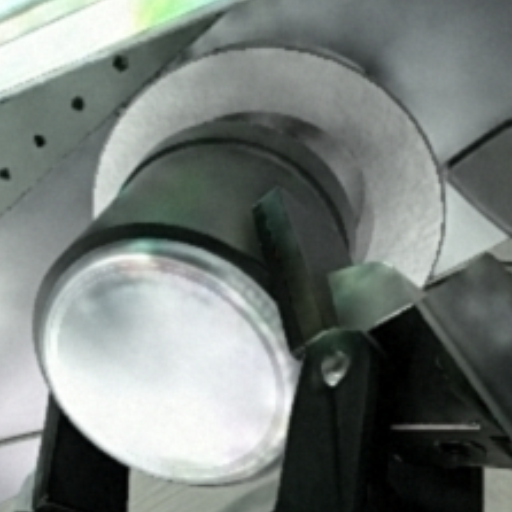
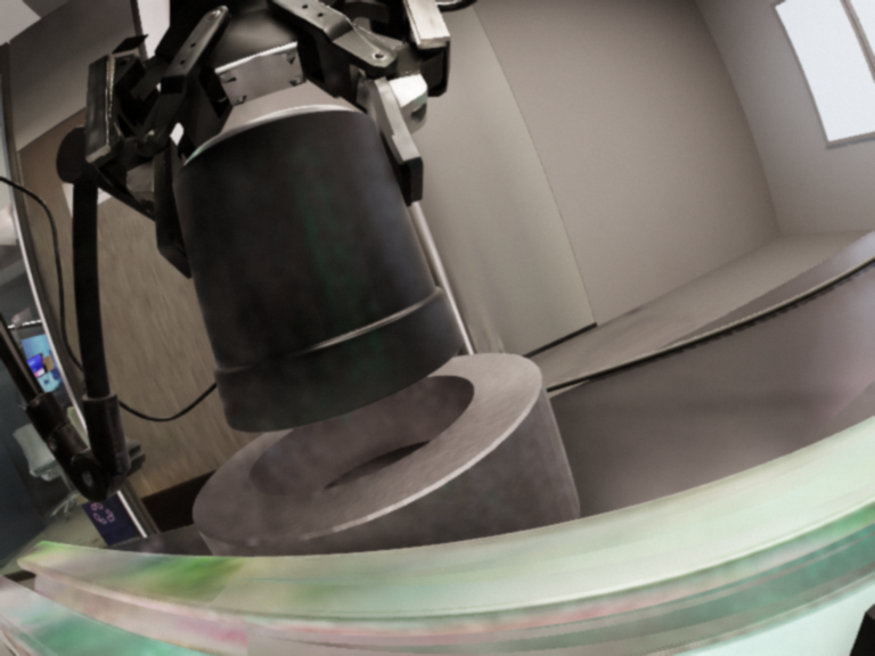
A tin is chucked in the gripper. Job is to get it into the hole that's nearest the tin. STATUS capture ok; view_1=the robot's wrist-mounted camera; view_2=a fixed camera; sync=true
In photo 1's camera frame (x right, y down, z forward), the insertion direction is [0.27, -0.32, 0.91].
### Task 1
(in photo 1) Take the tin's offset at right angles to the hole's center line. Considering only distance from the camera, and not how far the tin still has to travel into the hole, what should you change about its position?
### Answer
Move it farther from the camera
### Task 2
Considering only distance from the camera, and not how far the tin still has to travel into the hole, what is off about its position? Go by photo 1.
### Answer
It is too close to the camera
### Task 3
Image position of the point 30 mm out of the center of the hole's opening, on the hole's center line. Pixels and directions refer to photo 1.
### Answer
(245, 259)
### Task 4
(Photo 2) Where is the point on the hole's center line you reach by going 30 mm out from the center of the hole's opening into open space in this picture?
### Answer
(321, 341)
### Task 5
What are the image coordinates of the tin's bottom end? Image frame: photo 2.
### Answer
(343, 375)
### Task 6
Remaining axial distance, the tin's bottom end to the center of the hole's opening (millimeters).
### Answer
18.6 mm
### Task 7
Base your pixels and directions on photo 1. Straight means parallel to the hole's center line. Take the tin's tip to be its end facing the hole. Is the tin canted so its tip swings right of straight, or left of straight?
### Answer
Right
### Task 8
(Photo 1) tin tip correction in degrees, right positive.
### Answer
-4
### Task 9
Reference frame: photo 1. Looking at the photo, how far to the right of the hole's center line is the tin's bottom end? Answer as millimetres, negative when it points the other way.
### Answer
-6.2
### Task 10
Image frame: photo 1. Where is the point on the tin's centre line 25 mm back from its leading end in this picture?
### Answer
(212, 271)
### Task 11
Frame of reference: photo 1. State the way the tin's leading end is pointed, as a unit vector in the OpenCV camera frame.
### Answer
[0.34, -0.31, 0.89]
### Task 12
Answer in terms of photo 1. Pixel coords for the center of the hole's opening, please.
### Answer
(252, 223)
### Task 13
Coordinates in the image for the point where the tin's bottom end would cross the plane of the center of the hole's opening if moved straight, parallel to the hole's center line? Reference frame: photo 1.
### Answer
(235, 217)
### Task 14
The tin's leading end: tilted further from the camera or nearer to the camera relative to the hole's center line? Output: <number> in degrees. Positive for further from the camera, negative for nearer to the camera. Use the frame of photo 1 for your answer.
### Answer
-1
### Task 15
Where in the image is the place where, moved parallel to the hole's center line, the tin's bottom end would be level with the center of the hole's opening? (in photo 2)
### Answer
(367, 429)
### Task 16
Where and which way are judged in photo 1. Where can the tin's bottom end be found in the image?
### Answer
(229, 237)
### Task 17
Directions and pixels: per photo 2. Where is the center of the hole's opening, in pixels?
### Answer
(358, 427)
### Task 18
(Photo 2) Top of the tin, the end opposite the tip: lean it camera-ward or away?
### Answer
Away
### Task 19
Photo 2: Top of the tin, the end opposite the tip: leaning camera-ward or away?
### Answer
Camera-ward
